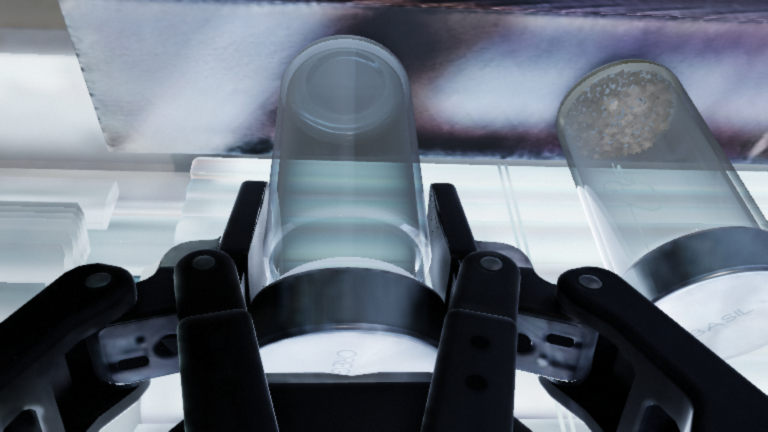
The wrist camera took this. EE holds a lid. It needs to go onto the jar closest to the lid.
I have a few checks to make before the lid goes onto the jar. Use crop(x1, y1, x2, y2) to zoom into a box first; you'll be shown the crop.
crop(220, 110, 500, 390)
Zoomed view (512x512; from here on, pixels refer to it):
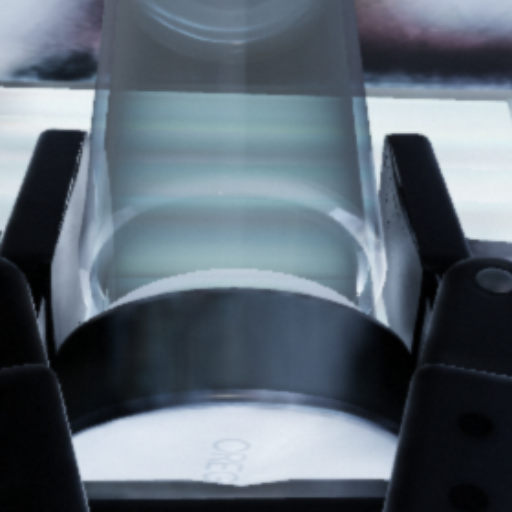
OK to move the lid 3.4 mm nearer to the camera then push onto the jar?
No. That move goes the wrong way. Swing the lid's back end 9° nearer to the camera, pivoting on its leading end. Shift the lid 3.4 mm further from the camera. Then slide it straight on.
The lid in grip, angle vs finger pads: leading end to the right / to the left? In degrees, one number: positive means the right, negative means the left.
0
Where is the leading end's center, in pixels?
(235, 373)
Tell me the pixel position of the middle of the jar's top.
(232, 362)
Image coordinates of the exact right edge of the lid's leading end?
(412, 373)
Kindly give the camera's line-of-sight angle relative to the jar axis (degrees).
56
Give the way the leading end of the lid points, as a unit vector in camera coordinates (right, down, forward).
[-0.02, -0.83, 0.56]
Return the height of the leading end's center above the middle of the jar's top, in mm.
4.0
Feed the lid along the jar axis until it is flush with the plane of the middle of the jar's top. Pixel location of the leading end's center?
(234, 346)
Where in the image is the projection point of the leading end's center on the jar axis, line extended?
(232, 388)
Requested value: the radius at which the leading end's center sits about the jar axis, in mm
3.5
